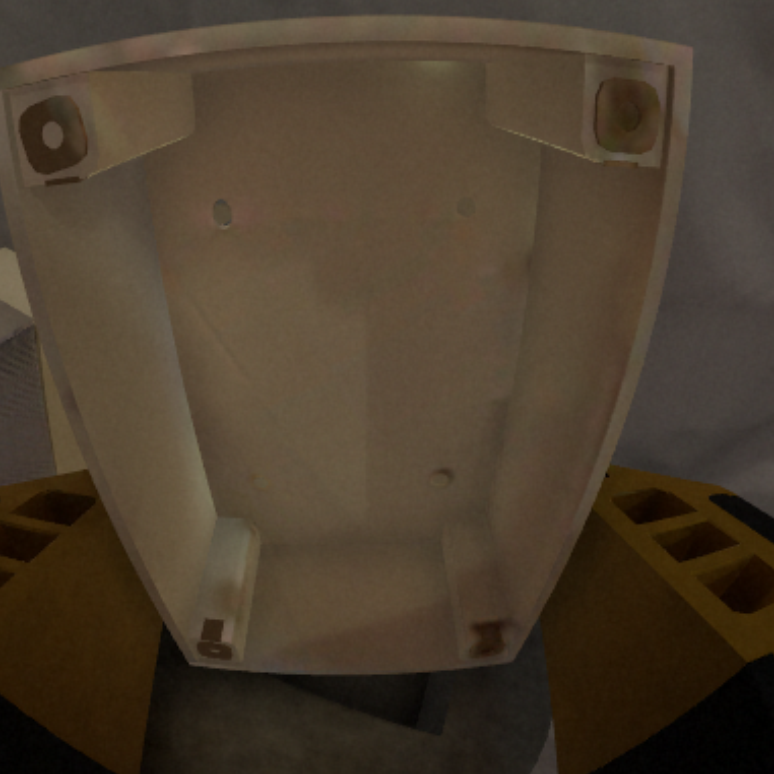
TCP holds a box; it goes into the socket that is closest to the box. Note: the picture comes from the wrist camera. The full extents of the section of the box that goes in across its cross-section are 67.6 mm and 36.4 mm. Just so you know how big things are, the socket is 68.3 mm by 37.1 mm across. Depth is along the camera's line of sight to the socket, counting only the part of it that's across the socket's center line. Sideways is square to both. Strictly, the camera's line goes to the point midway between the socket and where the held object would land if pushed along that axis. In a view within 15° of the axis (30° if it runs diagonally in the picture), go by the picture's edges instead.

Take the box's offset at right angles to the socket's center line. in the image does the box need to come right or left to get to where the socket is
left
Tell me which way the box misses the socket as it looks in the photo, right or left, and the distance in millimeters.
Right, 2 millimeters
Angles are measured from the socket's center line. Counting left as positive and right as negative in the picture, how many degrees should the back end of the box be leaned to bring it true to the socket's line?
-13°
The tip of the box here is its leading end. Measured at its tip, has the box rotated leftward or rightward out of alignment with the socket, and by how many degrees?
Rightward, 13°
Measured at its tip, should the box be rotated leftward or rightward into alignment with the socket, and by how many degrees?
Leftward, 13°
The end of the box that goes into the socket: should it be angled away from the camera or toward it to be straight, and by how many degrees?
Toward the camera, 7°
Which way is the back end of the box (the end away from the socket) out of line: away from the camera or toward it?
Toward it
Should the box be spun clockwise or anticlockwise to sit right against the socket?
clockwise
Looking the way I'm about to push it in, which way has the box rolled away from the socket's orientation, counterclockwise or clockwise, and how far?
Counterclockwise, 18°.
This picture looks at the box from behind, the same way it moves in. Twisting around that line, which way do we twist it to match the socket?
Clockwise.
